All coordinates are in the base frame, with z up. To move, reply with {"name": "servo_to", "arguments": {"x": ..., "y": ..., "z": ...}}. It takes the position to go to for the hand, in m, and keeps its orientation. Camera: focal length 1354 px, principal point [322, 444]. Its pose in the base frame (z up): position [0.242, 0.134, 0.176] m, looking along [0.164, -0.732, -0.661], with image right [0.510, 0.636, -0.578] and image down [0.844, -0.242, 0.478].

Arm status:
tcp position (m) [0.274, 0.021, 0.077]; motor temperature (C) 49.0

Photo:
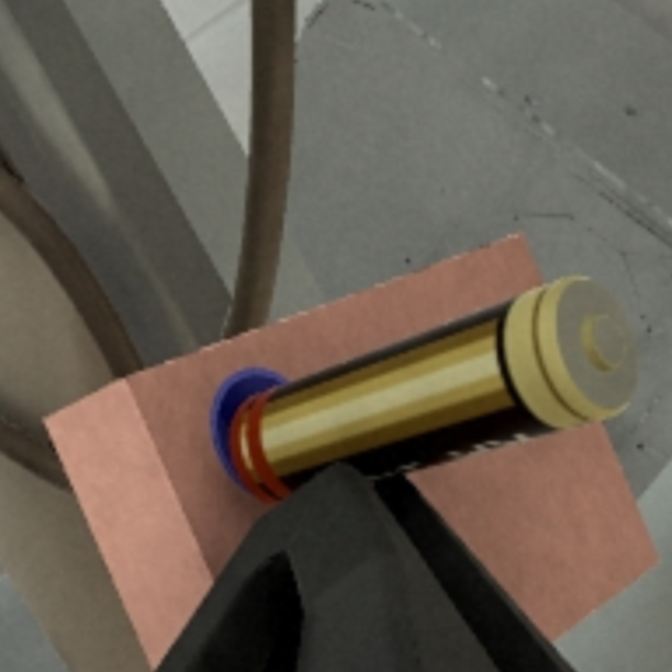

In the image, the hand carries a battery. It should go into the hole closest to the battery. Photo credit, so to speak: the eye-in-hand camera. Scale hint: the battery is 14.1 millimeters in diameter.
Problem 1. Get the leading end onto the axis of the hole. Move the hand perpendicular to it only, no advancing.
{"name": "servo_to", "arguments": {"x": 0.273, "y": 0.021, "z": 0.073}}
